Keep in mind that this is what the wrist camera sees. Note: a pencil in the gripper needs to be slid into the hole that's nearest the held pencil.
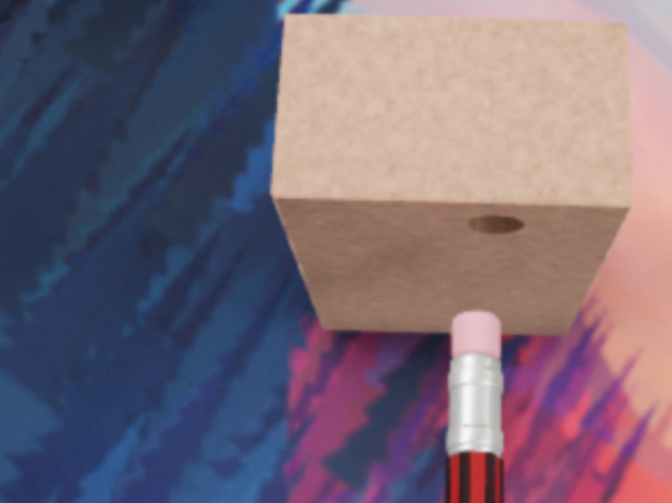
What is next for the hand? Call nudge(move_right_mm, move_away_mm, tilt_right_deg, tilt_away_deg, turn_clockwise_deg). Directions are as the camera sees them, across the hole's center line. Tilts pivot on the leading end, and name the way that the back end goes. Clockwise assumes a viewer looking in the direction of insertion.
nudge(2.6, 1.8, 0, 9, 0)
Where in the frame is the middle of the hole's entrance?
[494, 224]
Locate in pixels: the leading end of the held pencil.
[476, 318]
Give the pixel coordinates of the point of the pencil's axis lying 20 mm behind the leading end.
[474, 445]
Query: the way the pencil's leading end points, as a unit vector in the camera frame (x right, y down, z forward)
[0.02, -0.90, 0.44]
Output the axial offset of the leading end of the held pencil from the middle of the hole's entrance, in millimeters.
15.4 mm
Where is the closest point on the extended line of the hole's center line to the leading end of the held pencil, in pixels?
[493, 320]
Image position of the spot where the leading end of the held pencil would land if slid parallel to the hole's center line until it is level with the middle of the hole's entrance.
[477, 221]
